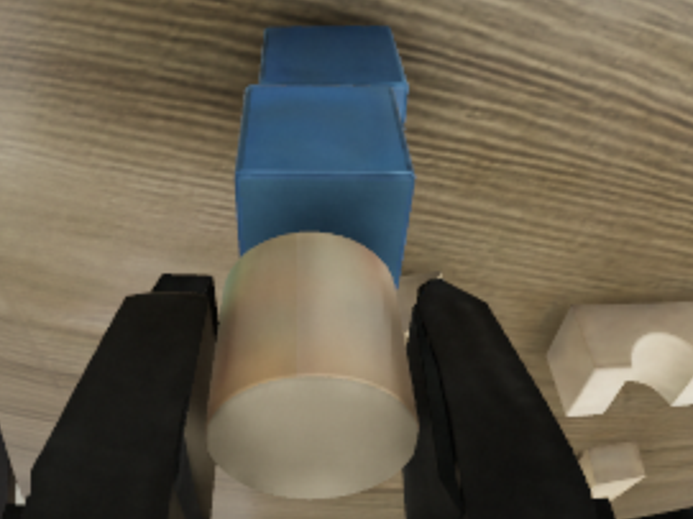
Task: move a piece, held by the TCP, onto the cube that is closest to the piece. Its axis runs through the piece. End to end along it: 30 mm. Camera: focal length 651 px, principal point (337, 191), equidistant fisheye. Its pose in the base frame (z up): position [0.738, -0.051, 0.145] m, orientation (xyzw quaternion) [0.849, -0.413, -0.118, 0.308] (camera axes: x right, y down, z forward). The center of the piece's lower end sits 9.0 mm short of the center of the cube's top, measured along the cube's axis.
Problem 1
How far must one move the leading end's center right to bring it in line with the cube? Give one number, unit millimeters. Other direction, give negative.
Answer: 3
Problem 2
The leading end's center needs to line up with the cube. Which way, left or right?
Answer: right
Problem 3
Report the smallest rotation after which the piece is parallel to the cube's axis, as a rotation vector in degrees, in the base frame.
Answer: [4, -4, 0]
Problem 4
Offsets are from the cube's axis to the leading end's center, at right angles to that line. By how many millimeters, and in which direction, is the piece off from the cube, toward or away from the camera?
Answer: 5 mm away from the camera
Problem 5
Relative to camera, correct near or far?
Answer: Near
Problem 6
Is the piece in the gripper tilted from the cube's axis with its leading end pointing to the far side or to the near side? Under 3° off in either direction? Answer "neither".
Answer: far side
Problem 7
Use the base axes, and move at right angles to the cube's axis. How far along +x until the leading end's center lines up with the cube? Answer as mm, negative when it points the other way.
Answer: 6
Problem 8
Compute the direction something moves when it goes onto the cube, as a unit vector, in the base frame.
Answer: [0.00, 0.00, -1.00]
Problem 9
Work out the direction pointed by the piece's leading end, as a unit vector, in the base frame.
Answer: [-0.08, -0.08, -0.99]
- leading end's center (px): (309, 300)
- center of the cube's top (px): (322, 240)
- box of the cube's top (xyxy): [232, 172, 418, 296]
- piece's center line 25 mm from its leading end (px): (311, 418)
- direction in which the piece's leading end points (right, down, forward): [-0.04, -0.53, 0.85]
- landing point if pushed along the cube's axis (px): (308, 262)
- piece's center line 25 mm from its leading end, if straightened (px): (314, 429)
